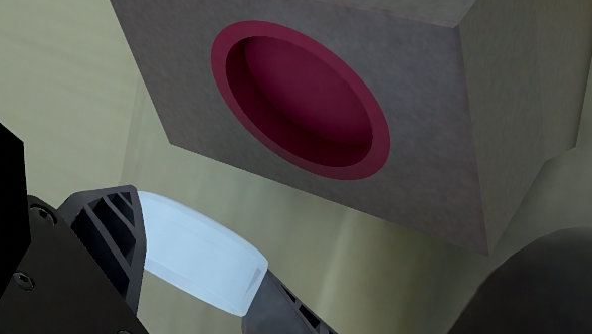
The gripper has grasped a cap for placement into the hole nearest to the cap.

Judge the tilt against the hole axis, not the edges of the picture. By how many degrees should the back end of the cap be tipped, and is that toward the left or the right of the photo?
12°, toward the left.
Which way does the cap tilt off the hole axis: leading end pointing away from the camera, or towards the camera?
Towards
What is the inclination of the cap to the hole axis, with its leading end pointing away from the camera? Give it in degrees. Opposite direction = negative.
-15
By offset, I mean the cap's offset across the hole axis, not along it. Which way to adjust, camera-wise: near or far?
Near.
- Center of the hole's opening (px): [296, 103]
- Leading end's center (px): [202, 225]
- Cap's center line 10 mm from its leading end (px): [180, 268]
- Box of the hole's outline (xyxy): [225, 36, 372, 167]
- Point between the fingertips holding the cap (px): [191, 232]
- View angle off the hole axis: 57 degrees
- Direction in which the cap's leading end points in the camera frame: [0.47, -0.84, 0.27]
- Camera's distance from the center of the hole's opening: 19.6 cm
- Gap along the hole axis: 28.0 mm
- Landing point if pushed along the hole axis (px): [274, 137]
